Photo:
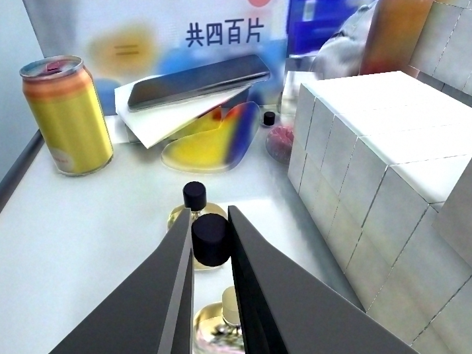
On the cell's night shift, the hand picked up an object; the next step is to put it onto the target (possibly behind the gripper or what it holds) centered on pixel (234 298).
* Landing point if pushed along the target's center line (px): (215, 292)
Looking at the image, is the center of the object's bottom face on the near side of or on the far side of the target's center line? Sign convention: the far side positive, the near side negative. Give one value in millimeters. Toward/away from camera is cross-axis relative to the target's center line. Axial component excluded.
2.3
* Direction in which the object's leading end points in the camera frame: [0.07, 0.81, 0.58]
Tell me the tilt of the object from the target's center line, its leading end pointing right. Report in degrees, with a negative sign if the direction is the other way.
0
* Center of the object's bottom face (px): (212, 250)
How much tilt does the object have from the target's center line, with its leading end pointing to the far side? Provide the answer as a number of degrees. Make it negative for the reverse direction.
-1
